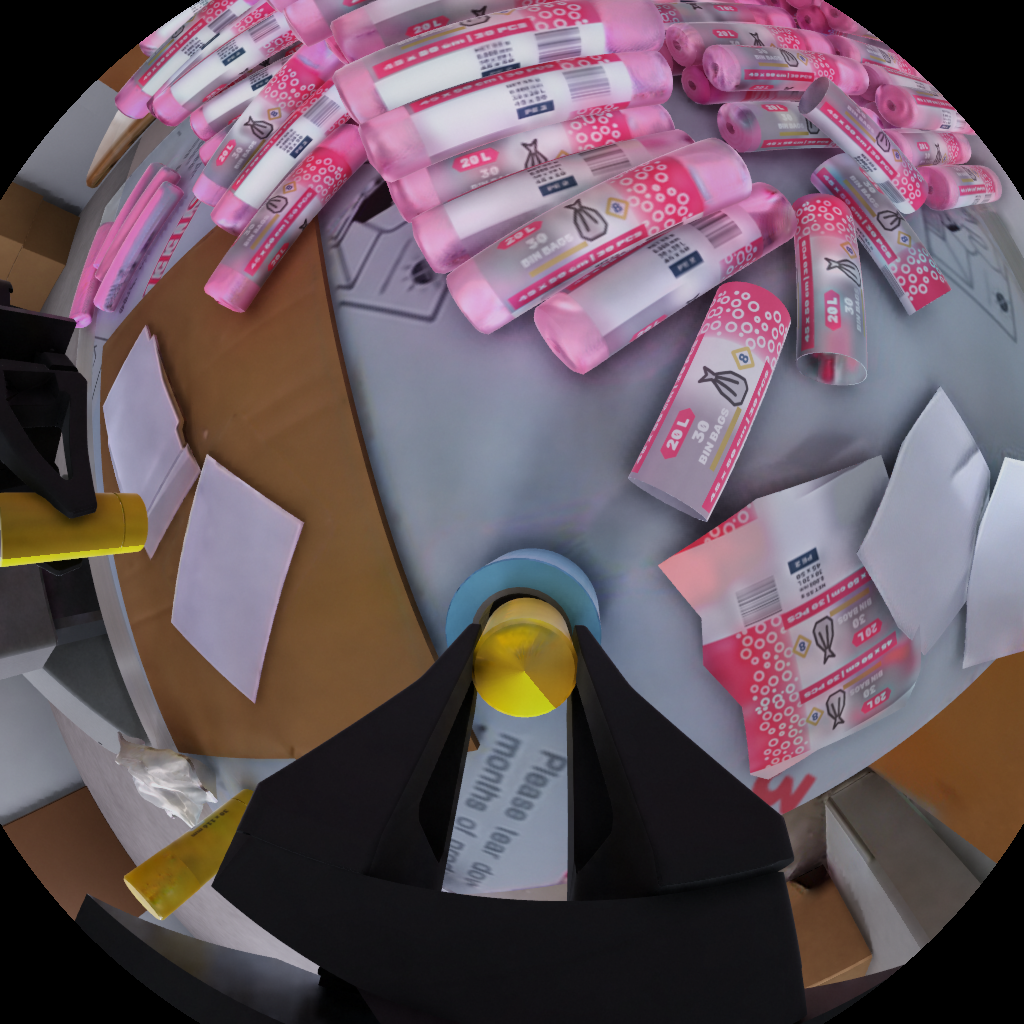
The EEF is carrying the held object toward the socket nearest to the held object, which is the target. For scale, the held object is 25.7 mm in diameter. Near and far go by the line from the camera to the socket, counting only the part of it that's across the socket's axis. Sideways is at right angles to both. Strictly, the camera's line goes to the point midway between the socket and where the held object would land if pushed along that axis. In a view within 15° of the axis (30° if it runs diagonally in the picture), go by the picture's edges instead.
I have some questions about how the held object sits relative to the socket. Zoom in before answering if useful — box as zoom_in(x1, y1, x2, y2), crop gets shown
zoom_in(400, 500, 600, 700)
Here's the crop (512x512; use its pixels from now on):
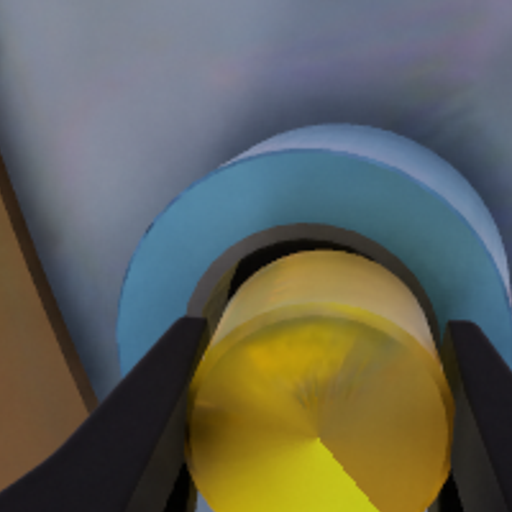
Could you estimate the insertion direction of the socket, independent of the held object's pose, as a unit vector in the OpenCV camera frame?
[0.18, -0.01, 0.98]
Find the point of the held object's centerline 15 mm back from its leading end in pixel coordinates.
[321, 393]
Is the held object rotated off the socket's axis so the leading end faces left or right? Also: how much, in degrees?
5° left
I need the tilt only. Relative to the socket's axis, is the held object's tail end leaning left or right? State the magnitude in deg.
5° right
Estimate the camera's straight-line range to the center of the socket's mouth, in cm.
13.0 cm
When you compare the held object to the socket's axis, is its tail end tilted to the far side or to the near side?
near side
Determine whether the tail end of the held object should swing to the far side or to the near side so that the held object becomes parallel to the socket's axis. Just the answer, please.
far side
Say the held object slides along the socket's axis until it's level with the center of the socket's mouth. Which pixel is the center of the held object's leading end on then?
[326, 349]
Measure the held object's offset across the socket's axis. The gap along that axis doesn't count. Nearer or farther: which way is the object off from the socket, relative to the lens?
Nearer
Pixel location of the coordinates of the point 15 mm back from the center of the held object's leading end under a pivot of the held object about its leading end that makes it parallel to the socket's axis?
[303, 399]
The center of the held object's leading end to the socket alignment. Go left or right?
left
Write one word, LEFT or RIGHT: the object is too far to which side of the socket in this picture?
RIGHT
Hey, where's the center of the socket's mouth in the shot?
[309, 350]
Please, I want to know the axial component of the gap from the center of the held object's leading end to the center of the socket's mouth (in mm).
2.2
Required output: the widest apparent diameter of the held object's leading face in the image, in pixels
216
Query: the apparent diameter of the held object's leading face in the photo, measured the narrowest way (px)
204
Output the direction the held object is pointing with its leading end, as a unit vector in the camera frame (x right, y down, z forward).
[0.05, 0.04, 1.00]
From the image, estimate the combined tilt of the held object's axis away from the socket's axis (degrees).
8
